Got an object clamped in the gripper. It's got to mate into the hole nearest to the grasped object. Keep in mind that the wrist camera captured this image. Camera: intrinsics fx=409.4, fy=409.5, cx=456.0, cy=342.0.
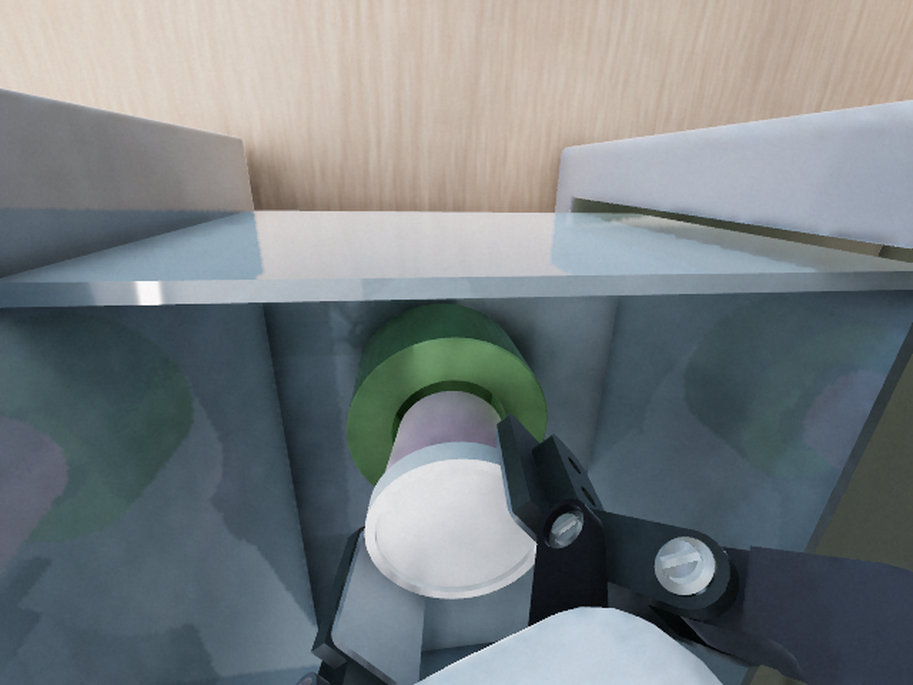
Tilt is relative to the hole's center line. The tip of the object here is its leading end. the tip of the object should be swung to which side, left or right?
left
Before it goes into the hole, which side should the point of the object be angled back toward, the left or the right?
It should be angled back toward the left.
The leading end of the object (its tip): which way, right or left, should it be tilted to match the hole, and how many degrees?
Left, 4°
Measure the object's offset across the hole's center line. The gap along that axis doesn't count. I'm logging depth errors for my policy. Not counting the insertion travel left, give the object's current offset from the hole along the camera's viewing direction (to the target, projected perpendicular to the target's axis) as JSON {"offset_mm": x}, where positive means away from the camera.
{"offset_mm": -2}
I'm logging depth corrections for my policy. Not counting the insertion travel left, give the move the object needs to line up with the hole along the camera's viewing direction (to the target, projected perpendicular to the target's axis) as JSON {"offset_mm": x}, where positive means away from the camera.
{"offset_mm": 2}
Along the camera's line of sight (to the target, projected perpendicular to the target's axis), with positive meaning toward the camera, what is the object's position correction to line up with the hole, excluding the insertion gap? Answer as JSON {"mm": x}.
{"mm": -2}
